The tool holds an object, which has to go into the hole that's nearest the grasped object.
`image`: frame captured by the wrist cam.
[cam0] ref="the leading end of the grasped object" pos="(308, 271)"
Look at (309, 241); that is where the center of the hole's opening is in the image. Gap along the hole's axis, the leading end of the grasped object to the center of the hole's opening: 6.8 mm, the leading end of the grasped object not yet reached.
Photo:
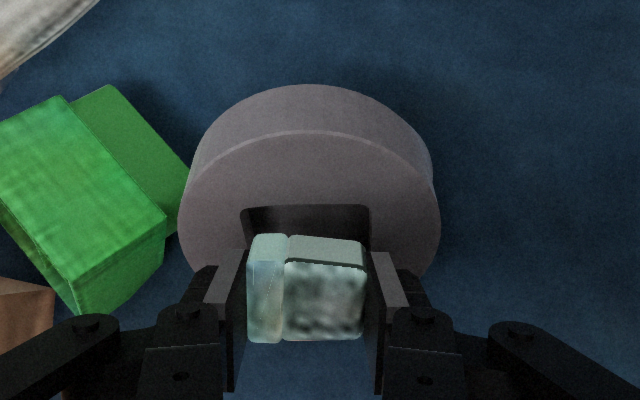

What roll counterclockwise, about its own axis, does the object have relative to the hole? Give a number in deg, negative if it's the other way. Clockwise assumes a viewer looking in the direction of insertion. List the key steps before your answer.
Across its leading end, its midline runs from (253, 270) to (361, 273)
Matched to the hole, that would run from (254, 276) to (361, 266)
So it's rolled about 8° clockwise
=> -8

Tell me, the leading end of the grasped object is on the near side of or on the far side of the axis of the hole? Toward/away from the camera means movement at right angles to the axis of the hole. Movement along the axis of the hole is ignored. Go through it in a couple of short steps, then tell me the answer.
Leading end at (308, 271), hole at (309, 241)
Gap along the axis ≈ 6.8 mm
Pushed straight in, it lands at (308, 254)
Its miss has a component of 13.7 px to the far side
Scale that way ≈ 2.33 px/mm
Offset = 13.7 / 2.33 = 5.9 mm
=> far side

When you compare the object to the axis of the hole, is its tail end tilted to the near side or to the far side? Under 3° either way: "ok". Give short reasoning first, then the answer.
If it were straight, the object would be seen about 47° from end-on
It's seen about 26° from end-on
Its tail end leans 47 - 26 = 21° to the near side, so its leading end points to the far side
=> near side

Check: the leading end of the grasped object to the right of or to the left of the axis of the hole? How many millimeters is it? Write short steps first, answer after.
Leading end at (308, 271), hole at (309, 241)
Gap along the axis ≈ 6.8 mm
Pushed straight in, it lands at (308, 254)
Its miss has a component of 0.8 px left
Scale that way ≈ 3.3 px/mm
Offset = 0.8 / 3.3 = 0.2 mm
=> left, 0.2 mm
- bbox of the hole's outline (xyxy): [239, 204, 371, 278]
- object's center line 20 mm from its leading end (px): (307, 305)
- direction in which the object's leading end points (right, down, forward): [-0.01, -0.32, 0.95]
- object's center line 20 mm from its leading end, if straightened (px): (306, 326)
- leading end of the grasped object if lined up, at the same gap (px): (309, 257)
